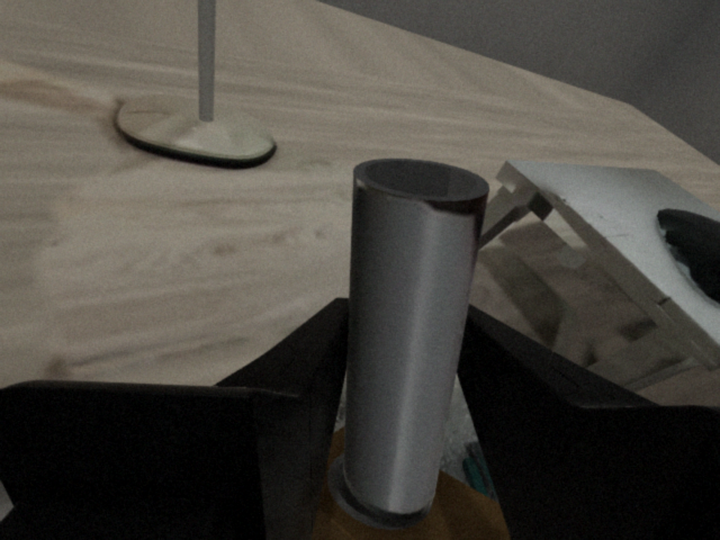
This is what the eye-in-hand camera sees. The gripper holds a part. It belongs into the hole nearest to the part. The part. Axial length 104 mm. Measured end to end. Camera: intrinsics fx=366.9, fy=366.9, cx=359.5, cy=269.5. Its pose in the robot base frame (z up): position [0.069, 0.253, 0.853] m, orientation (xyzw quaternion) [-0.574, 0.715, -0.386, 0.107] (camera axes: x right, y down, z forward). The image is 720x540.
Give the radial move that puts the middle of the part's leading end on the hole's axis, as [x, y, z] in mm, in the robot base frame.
[5.0, -0.1, -3.6]
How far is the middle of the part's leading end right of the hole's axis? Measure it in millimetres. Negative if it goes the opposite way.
3.1
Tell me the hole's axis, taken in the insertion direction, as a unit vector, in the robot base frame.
[-0.59, 0.00, -0.81]
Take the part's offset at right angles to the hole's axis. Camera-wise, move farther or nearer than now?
Farther
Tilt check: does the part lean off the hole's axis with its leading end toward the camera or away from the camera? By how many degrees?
Away, 11.7°
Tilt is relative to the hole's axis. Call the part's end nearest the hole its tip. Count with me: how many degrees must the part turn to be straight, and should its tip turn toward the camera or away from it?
11.7 degrees, toward the camera.
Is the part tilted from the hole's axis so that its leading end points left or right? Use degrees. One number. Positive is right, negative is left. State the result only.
-1.1
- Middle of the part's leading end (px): (387, 476)
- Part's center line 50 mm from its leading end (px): (399, 356)
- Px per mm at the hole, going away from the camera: 2.1
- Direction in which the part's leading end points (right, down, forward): [-0.04, 0.92, 0.39]
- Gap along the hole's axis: 7.7 mm
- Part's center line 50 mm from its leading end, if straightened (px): (397, 339)
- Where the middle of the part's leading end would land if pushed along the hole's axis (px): (386, 495)
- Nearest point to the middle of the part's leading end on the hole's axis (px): (379, 464)
